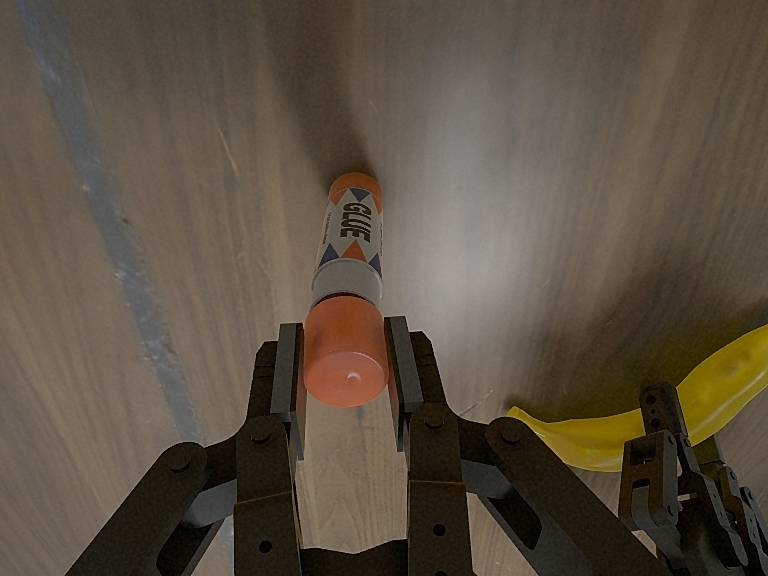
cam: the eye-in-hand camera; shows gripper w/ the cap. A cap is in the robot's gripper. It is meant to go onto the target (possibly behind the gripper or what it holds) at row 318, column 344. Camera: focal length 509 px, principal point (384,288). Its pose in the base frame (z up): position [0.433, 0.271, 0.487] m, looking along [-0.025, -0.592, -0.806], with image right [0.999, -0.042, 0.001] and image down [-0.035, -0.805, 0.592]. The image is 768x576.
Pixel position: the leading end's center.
(344,327)
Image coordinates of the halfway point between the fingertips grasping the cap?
(345,354)
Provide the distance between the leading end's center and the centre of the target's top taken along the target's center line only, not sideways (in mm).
4 mm
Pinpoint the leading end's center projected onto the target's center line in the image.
(343,326)
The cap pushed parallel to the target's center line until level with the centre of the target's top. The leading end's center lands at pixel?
(345,319)
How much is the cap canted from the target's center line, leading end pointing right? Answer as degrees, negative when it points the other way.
-5
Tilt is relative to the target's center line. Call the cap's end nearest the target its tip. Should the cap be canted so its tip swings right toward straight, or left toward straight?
Right
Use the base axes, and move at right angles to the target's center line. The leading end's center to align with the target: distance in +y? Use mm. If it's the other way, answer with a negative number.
0
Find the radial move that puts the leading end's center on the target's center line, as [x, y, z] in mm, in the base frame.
[-0.2, 0.4, 0.0]
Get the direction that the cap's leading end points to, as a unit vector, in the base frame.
[-0.09, 0.01, -1.00]
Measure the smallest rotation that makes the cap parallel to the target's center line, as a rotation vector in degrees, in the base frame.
[-1, -5, 0]
